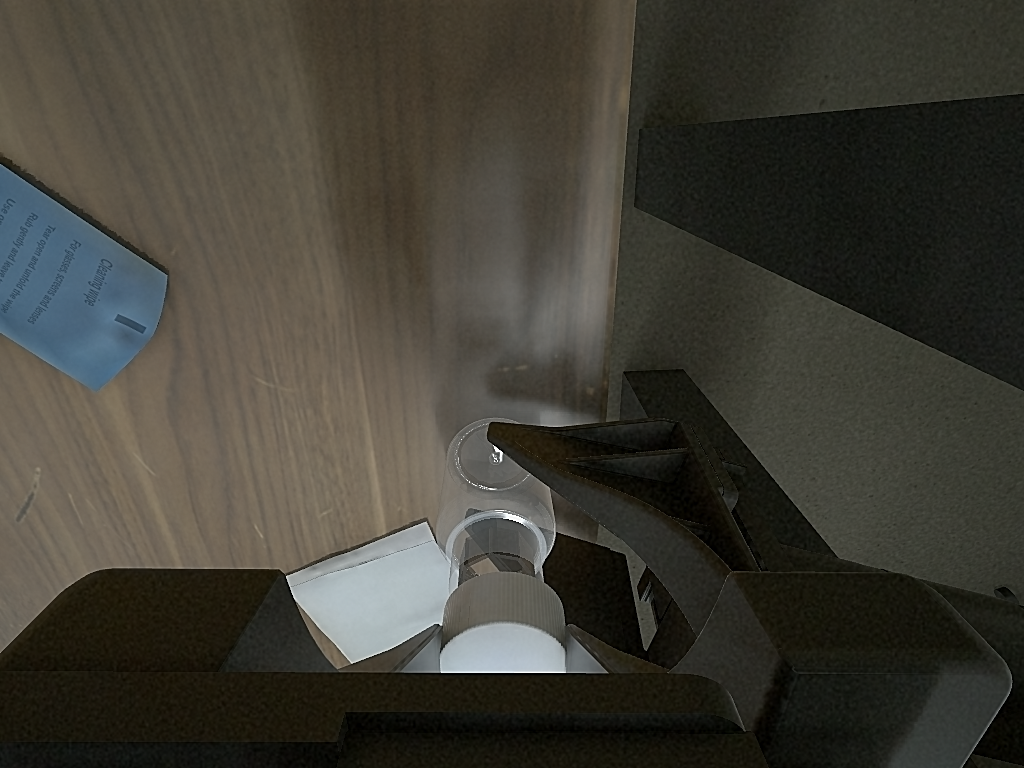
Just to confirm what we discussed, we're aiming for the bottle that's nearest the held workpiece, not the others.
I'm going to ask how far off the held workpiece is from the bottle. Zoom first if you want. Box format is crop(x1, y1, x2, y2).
crop(420, 500, 610, 690)
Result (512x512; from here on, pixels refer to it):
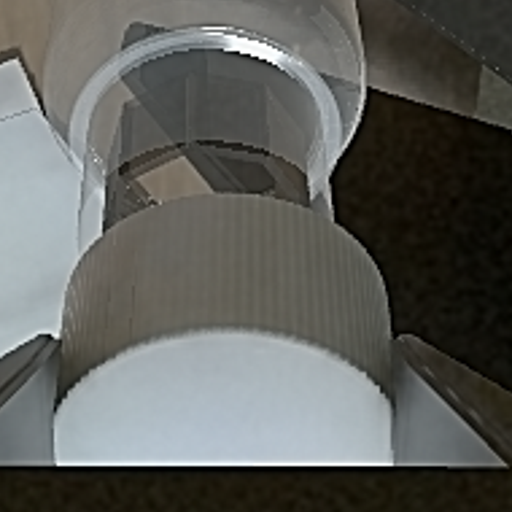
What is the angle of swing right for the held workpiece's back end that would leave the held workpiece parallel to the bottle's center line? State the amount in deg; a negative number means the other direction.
1
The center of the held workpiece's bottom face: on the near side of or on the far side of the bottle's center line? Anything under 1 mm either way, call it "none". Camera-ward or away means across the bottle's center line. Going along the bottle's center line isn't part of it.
near side
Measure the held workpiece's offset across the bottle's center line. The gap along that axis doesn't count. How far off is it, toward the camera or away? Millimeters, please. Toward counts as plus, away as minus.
+1.9 mm
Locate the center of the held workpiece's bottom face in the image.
[226, 312]
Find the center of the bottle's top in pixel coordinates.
[205, 222]
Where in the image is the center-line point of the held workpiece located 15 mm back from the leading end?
[225, 431]
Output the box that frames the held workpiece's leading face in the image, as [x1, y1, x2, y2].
[64, 191, 386, 421]
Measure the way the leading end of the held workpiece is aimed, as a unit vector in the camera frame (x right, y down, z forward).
[-0.01, -0.43, 0.90]
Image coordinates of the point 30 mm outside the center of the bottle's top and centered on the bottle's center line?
[205, 442]
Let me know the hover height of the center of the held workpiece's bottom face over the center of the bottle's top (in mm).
15.2 mm
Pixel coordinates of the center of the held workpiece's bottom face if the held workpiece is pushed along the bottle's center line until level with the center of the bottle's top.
[224, 210]
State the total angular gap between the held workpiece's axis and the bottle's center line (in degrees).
1 degree
